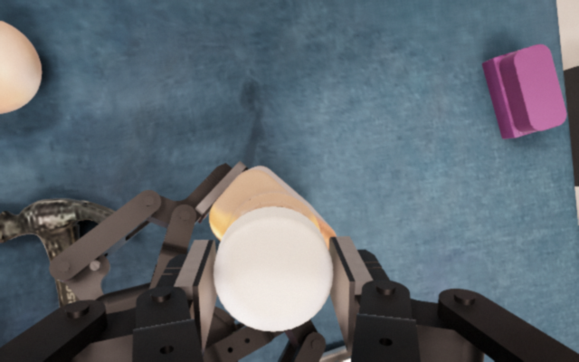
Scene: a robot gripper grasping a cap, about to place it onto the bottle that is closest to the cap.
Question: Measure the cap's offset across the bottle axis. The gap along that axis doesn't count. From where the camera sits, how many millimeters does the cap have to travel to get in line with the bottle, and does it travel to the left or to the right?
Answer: 1 mm, to the right
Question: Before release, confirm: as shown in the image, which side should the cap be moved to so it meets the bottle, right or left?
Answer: Right
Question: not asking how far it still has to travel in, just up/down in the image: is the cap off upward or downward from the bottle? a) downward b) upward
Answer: a
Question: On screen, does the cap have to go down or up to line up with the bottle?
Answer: Up
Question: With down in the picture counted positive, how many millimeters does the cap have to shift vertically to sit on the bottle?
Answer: -2 mm
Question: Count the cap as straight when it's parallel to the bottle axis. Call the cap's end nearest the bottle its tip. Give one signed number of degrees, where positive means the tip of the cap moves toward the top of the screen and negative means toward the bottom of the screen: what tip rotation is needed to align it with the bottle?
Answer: -8.6
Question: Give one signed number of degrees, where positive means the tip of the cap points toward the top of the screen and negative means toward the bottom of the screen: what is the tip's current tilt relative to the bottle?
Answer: 8.6
